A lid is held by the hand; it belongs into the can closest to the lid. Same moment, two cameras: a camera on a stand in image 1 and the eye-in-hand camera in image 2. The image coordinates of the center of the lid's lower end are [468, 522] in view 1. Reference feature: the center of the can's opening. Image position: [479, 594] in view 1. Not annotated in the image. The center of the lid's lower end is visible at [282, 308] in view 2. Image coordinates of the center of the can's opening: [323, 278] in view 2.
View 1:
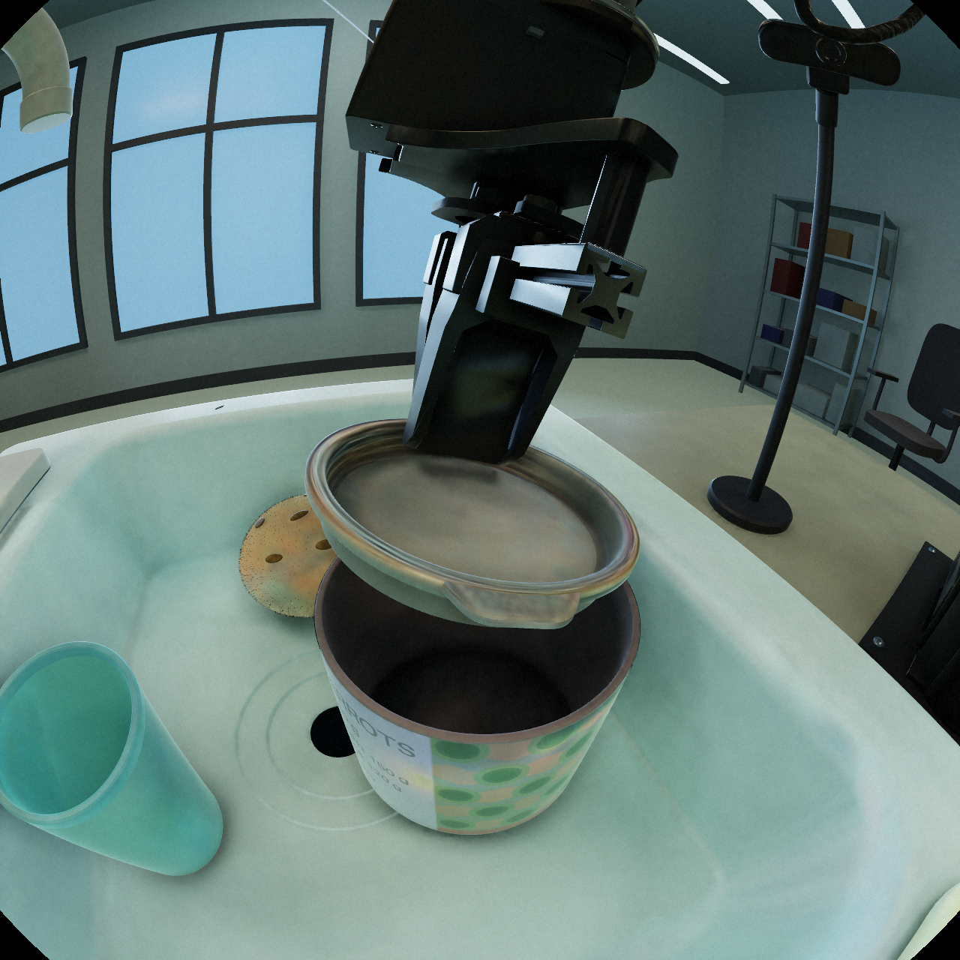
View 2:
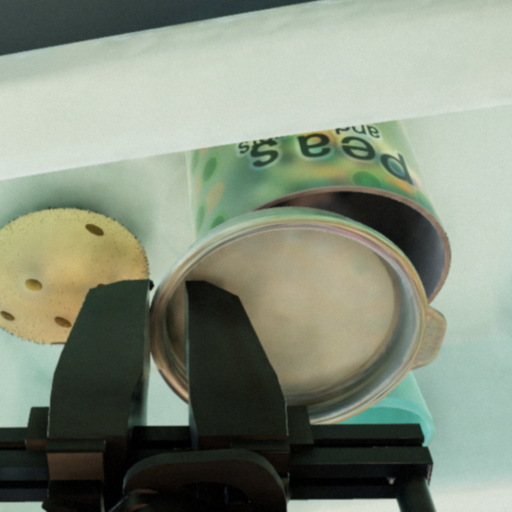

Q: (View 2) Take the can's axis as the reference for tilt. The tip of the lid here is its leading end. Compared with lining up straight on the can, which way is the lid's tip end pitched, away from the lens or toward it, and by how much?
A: Away from the lens, 12°
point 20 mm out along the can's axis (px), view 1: [486, 506]
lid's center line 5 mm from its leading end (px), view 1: [474, 501]
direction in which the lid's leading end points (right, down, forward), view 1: [-0.25, 0.88, 0.41]
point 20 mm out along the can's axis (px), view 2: [338, 344]
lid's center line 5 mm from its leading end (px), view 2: [285, 321]
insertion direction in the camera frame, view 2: [-0.04, -0.67, 0.74]
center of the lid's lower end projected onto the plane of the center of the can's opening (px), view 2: [277, 280]
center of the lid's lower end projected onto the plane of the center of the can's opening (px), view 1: [467, 556]

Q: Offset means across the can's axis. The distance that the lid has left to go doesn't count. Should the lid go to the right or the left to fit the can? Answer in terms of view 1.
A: It should go to the right.
